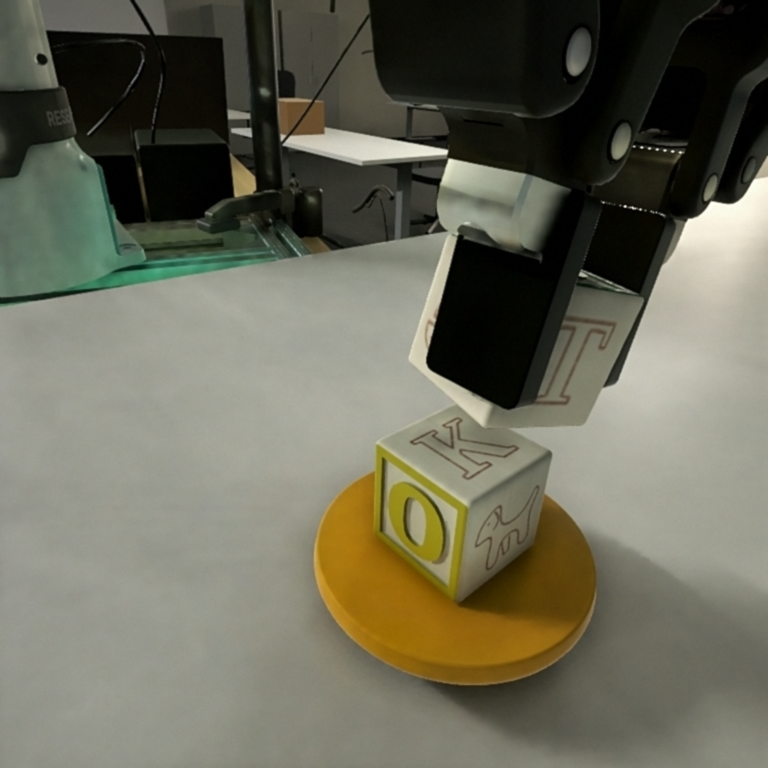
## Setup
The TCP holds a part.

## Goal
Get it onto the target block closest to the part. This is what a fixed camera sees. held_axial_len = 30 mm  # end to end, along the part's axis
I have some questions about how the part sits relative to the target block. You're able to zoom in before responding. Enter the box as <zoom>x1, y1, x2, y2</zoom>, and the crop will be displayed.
<zoom>350, 250, 670, 570</zoom>
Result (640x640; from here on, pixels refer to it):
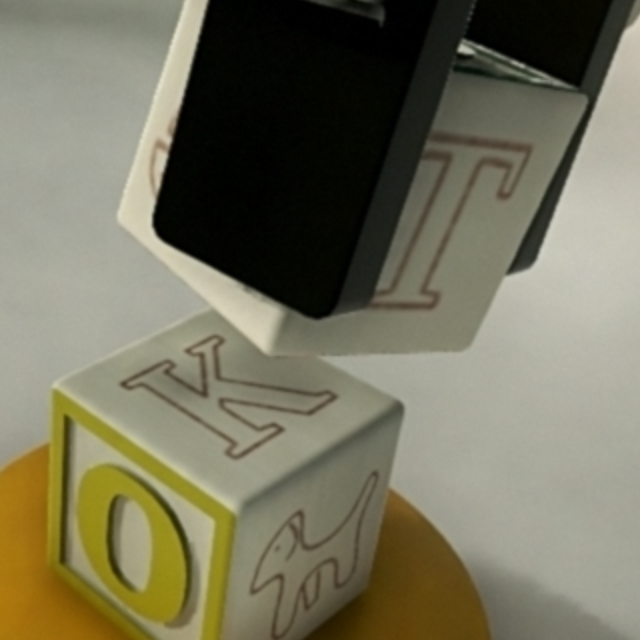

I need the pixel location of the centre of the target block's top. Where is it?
(228, 390)

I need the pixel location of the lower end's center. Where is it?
(286, 287)

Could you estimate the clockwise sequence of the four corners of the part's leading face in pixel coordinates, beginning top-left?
(109, 222), (300, 232), (472, 355), (267, 363)

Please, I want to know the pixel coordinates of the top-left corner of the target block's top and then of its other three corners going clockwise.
(46, 379), (219, 297), (412, 401), (240, 514)

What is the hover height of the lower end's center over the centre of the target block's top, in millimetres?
14

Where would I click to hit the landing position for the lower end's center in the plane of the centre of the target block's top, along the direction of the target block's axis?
(272, 387)

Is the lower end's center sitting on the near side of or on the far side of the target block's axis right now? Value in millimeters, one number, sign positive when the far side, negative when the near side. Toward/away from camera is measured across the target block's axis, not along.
+2

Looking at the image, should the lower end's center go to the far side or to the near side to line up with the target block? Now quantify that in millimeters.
2 mm to the near side

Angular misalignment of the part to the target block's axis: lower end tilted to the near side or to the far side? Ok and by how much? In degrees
8 degrees to the near side

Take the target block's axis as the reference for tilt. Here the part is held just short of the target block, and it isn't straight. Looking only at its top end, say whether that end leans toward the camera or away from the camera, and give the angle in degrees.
Away from the camera, 8°

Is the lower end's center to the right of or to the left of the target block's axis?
right

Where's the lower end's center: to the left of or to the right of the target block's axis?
right

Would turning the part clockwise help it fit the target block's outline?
No.

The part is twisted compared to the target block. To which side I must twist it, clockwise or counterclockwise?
Counterclockwise

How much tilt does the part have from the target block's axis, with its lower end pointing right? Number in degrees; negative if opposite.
-13

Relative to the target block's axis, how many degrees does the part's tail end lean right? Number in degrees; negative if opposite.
+13
